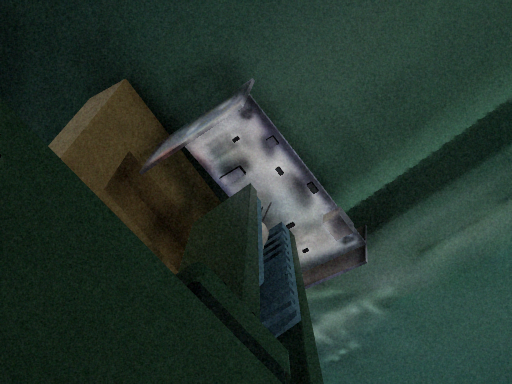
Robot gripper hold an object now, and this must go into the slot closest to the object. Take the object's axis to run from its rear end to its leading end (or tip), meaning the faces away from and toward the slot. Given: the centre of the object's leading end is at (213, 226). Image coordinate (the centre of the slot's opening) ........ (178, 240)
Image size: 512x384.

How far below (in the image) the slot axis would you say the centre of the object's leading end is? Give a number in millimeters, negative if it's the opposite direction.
-0.6
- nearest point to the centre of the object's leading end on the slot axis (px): (206, 230)
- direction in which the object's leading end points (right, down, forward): [-0.78, 0.44, 0.45]
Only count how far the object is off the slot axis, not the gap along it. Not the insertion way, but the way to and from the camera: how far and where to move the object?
5.0 mm closer to the camera
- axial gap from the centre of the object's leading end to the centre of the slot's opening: 13.1 mm
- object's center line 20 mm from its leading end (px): (255, 203)
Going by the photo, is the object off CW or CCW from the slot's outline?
It's off 4° CW.
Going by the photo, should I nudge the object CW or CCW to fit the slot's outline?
Nudge it 4° CCW.
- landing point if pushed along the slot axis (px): (185, 235)
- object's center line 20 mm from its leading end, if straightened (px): (259, 210)
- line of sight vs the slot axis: 53°
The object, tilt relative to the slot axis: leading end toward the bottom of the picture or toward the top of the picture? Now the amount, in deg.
8° down
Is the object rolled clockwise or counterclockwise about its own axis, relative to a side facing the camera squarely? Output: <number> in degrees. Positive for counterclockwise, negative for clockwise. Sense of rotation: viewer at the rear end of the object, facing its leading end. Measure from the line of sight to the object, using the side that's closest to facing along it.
+25
